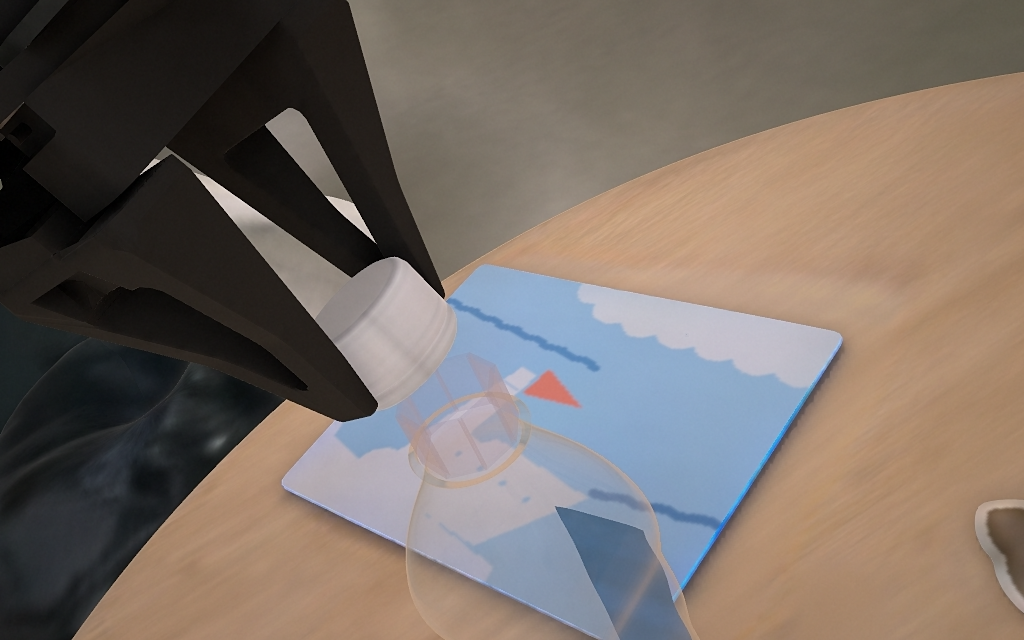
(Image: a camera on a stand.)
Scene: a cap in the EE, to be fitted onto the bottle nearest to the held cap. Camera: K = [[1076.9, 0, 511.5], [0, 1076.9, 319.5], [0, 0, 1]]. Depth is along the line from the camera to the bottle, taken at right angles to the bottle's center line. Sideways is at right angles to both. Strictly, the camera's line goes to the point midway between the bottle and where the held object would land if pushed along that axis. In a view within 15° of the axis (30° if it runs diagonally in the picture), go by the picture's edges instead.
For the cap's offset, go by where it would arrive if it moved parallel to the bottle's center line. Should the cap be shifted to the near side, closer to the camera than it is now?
Yes
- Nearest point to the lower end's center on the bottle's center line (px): [430, 363]
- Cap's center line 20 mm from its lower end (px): [353, 308]
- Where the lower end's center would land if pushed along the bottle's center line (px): [426, 390]

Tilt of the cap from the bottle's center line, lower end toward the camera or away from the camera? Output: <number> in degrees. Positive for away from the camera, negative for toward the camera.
-11.9

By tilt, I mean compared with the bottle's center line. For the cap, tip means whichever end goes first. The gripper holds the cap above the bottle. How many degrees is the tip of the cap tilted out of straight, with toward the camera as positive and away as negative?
+11.9°
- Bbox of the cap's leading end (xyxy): [364, 314, 461, 414]
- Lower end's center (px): [412, 363]

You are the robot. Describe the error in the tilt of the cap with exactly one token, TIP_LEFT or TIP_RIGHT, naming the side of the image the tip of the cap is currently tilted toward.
TIP_RIGHT

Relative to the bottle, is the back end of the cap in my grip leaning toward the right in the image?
No
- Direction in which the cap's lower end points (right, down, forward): [0.64, 0.66, 0.39]

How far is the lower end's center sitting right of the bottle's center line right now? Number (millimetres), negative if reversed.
-4.0

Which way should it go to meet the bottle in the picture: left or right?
Right
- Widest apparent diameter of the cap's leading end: 131 px
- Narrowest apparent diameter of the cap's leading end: 46 px
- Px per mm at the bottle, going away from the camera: 2.4
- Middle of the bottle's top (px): [445, 390]
